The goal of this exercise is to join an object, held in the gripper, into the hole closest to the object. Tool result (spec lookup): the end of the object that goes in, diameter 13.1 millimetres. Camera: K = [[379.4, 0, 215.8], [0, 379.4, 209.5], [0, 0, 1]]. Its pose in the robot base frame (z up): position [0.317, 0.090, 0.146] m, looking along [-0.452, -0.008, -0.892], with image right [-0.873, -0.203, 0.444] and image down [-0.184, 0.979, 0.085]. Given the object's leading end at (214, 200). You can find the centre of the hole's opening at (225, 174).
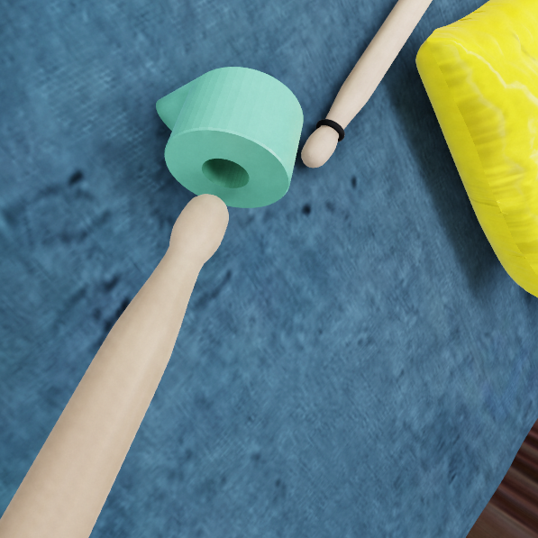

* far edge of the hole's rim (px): (221, 186)
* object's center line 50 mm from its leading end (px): (124, 373)
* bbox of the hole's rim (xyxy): [201, 158, 249, 188]
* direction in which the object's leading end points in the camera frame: [0.37, -0.73, 0.58]
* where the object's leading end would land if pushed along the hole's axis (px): (222, 176)
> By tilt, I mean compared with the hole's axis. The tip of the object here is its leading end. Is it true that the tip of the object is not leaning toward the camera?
Yes
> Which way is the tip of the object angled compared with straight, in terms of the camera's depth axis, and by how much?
Away from the camera, 8°
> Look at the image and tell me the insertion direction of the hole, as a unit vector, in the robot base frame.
[-0.28, -0.89, -0.37]
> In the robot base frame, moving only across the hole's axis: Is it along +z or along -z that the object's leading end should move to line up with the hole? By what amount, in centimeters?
+z, 0.16 cm
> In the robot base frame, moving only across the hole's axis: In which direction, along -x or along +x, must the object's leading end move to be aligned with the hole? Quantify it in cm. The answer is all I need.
0.00 cm
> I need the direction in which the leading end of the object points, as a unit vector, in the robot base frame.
[-0.45, -0.79, -0.42]
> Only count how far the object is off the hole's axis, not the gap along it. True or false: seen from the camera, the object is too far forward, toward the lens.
False
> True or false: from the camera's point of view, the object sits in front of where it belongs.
False
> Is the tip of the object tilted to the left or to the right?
The tip is tilted to the right.
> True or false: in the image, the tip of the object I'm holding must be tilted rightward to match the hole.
False
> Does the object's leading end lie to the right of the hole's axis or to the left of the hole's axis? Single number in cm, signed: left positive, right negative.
+0.06
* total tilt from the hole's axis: 11 deg
